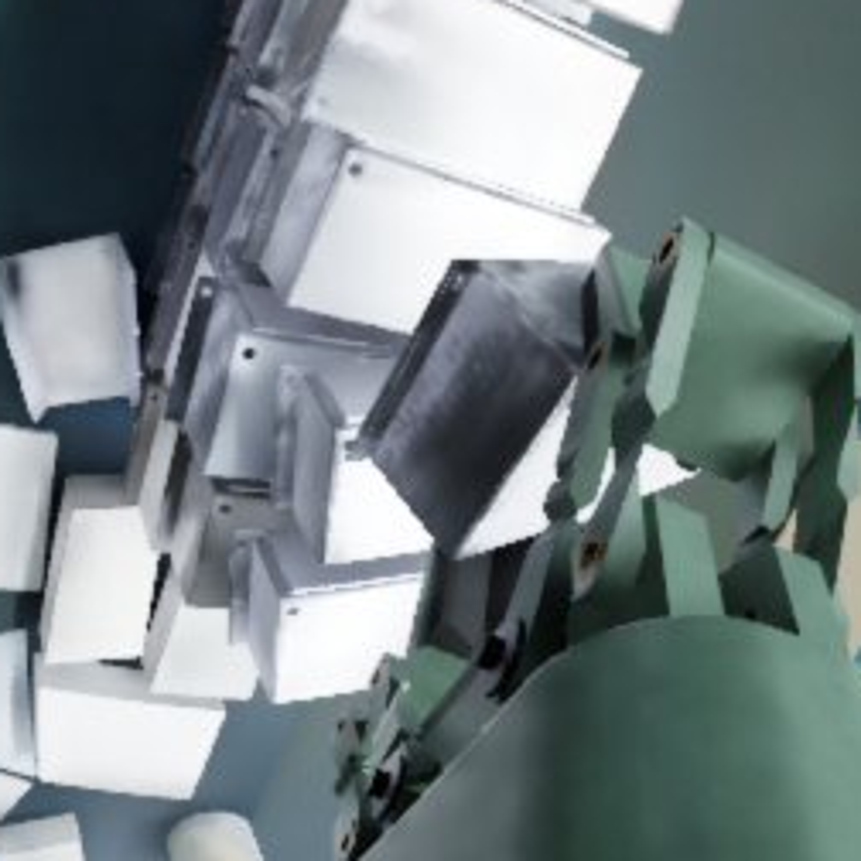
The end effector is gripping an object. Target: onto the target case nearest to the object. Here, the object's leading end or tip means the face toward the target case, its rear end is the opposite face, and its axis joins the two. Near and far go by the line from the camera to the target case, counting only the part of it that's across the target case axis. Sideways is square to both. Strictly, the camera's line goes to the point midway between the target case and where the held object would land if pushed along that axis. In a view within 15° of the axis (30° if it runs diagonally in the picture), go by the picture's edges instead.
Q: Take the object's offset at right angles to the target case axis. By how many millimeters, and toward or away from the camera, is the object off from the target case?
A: 9.9 mm toward the camera.
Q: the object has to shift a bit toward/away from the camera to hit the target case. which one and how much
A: away, 9.9 mm
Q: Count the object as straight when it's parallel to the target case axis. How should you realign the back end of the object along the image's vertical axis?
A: Tilt it up
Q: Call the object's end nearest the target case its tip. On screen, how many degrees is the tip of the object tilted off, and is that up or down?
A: 2°, up
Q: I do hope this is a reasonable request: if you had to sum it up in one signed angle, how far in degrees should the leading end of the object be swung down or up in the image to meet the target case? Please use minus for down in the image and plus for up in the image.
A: -2°
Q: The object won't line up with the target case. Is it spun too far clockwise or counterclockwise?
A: It's spun 4° too far counterclockwise.
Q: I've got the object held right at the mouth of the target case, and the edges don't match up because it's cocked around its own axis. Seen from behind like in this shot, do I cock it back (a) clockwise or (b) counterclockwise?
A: a
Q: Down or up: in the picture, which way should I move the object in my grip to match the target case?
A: down
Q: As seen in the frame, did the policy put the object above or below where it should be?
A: Above
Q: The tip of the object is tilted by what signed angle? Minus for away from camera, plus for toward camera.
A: +22°
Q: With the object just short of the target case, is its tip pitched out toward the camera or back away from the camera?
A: Out toward the camera
